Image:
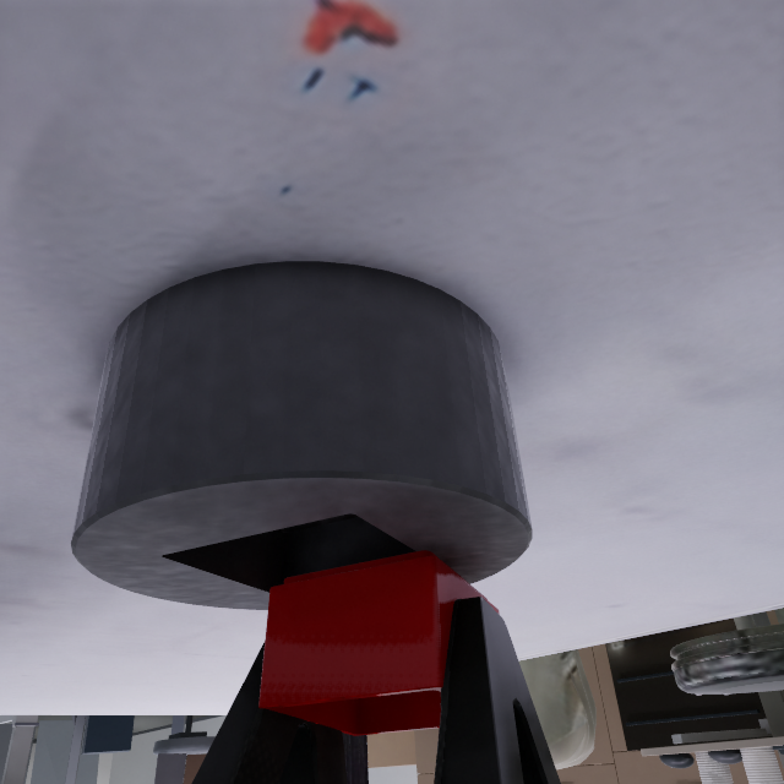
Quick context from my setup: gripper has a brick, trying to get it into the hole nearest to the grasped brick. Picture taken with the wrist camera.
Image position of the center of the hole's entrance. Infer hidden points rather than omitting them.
(311, 562)

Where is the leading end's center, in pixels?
(389, 587)

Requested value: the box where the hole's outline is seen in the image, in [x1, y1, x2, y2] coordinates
[159, 512, 443, 596]

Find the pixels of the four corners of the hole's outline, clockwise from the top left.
(159, 556), (352, 512), (443, 567), (282, 596)

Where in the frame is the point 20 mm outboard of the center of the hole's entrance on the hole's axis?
(310, 693)

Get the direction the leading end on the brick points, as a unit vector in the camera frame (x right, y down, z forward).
[-0.01, -0.81, 0.58]

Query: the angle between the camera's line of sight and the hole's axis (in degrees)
74

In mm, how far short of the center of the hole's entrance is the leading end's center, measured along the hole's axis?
2 mm

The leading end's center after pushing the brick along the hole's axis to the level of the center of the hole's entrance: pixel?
(389, 578)

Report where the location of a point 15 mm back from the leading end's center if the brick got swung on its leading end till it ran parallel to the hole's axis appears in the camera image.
(394, 676)

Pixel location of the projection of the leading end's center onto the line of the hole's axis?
(311, 572)

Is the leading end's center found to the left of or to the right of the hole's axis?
right

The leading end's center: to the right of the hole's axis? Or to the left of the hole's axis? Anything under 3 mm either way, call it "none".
right

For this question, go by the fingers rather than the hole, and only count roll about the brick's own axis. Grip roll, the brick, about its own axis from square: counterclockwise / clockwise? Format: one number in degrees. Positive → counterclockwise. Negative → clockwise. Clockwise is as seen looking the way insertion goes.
1

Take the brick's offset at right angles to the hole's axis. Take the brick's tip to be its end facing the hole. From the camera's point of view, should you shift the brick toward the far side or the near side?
The near side

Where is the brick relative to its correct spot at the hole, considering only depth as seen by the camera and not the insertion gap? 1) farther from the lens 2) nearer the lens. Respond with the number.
1

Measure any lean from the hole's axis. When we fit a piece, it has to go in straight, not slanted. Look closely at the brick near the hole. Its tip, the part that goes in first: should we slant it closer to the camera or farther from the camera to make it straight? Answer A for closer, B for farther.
A

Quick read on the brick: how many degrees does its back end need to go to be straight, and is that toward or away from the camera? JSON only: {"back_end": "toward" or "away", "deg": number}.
{"back_end": "away", "deg": 5}

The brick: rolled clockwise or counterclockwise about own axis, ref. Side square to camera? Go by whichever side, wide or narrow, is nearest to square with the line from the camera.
counterclockwise

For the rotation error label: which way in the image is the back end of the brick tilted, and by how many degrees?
Left, 3°

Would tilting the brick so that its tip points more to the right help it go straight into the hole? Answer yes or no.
no

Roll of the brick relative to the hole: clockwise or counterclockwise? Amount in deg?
1° counterclockwise
